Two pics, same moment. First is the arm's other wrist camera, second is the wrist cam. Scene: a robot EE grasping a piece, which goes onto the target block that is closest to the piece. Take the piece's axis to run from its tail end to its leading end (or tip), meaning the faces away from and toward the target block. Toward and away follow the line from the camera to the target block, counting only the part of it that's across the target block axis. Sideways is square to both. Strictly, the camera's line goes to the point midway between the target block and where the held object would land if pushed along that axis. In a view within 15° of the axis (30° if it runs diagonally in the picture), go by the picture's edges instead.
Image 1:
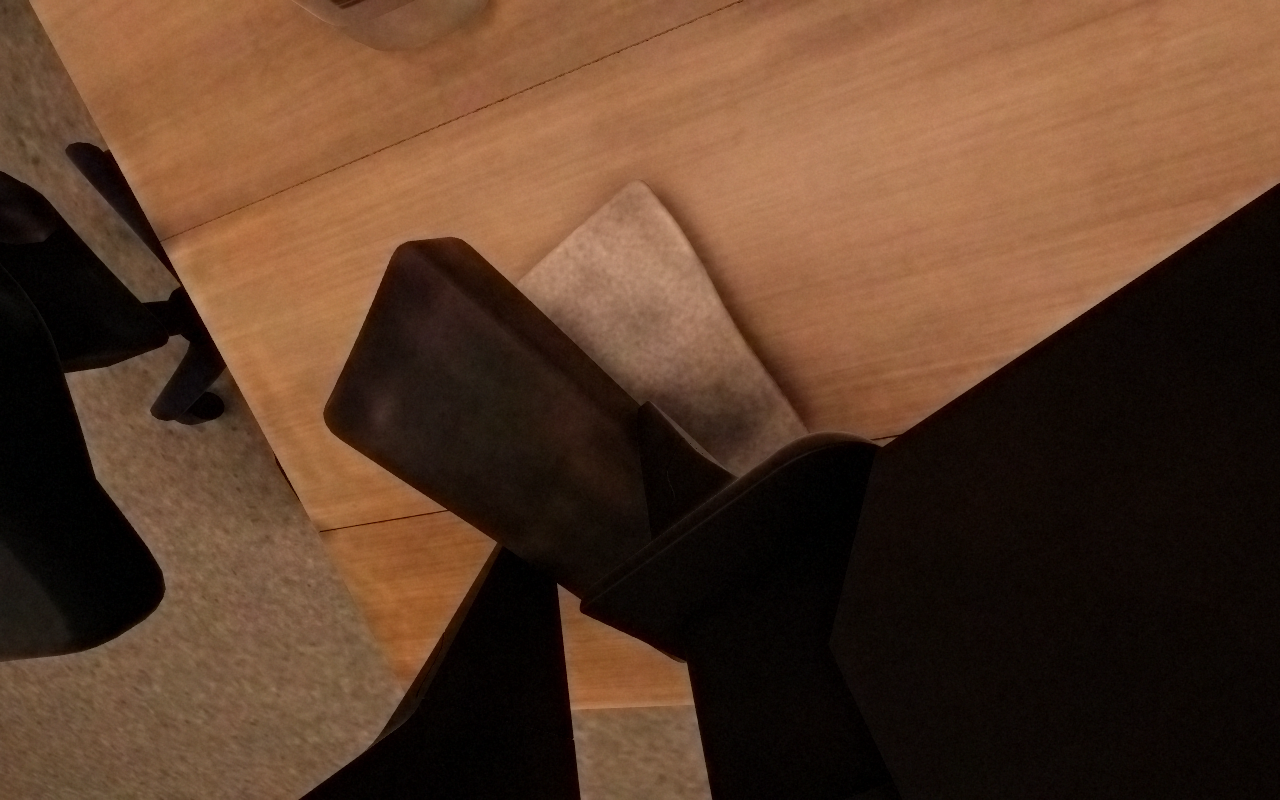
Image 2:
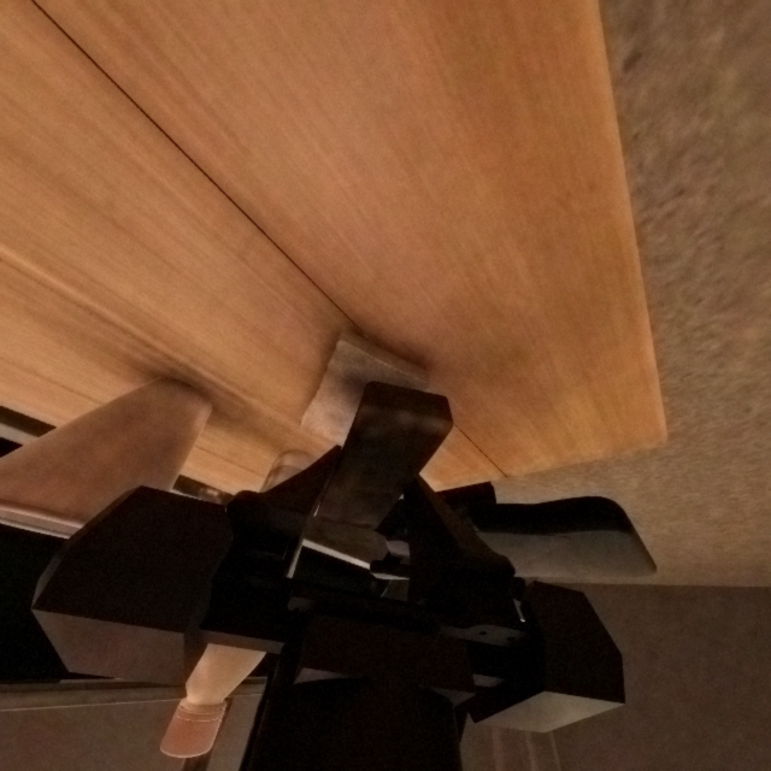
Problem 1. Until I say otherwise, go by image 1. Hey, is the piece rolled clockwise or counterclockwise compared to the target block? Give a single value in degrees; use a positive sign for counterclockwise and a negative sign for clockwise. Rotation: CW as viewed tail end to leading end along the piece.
+8
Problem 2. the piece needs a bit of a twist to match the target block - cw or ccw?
cw
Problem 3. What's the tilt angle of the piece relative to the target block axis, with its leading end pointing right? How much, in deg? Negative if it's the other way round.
-11
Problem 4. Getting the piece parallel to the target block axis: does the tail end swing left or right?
Left
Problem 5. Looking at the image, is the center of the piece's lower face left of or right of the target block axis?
Left
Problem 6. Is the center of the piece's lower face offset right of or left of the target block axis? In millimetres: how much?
Left, 7 mm
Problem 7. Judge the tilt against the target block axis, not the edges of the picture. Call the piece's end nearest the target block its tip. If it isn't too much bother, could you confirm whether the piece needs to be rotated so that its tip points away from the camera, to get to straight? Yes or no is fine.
Yes
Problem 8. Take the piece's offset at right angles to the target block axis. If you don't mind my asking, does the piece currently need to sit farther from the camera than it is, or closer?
closer
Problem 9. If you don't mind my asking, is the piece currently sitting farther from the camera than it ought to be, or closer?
farther
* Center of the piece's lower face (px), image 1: (591, 457)
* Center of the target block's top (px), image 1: (654, 380)
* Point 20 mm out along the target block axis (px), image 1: (647, 396)
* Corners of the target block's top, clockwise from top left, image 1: (485, 304), (642, 172), (824, 455), (663, 536)
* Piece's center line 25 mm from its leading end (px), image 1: (580, 512)
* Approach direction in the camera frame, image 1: [0.14, -0.31, 0.94]
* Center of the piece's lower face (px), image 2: (375, 452)
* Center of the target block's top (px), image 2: (354, 410)
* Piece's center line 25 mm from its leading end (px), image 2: (371, 482)
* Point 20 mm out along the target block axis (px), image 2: (348, 430)
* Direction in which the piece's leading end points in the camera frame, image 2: [0.06, -0.54, 0.84]
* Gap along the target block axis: 32 mm
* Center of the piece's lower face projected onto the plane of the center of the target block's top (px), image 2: (380, 418)
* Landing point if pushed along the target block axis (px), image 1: (612, 420)
